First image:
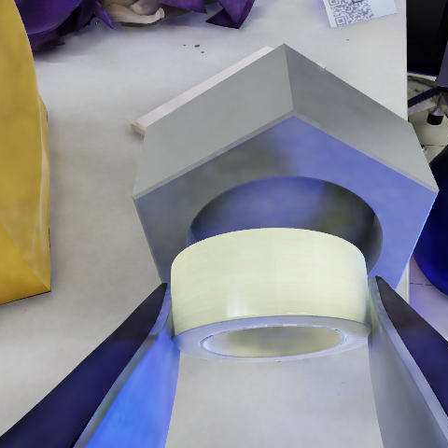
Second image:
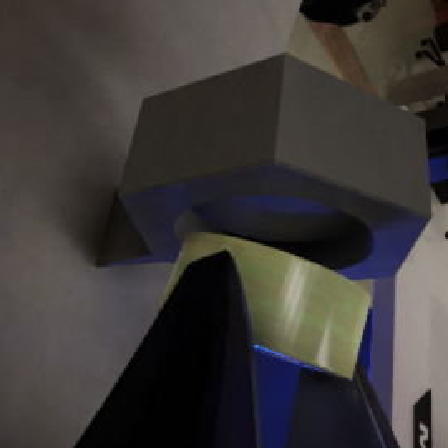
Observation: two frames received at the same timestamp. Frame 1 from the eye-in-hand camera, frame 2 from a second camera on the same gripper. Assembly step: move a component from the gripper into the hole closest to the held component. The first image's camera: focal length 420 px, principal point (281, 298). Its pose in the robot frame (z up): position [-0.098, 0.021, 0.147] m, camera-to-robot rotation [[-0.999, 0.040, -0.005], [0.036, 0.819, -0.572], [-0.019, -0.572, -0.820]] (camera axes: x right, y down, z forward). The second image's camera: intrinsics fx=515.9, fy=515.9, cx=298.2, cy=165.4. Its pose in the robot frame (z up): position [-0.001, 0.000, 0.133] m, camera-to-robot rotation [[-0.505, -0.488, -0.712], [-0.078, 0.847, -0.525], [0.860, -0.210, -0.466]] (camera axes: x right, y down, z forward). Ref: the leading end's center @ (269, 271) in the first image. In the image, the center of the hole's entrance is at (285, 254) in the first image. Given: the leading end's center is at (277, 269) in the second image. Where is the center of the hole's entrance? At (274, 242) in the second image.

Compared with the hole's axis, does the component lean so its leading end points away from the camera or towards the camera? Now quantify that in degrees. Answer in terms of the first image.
16° towards
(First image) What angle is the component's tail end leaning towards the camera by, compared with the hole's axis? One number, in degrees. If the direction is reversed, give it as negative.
-16
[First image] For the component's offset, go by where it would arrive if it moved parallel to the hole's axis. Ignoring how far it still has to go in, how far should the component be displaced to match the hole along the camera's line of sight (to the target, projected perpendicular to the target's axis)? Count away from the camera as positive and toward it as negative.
+4.7 mm
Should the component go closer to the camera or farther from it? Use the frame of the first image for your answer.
Farther
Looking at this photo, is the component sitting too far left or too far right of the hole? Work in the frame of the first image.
It's sitting too far left.
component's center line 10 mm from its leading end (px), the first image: (272, 311)
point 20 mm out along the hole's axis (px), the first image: (291, 318)
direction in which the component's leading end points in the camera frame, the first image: [-0.06, -0.95, 0.32]
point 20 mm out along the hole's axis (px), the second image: (267, 322)
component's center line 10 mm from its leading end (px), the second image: (263, 312)
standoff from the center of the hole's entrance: 9.3 mm
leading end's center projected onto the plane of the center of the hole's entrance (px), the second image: (280, 232)
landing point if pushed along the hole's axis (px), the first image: (267, 243)
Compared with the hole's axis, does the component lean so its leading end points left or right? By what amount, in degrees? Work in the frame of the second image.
14° right
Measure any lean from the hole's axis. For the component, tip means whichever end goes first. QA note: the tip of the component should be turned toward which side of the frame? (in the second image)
Left
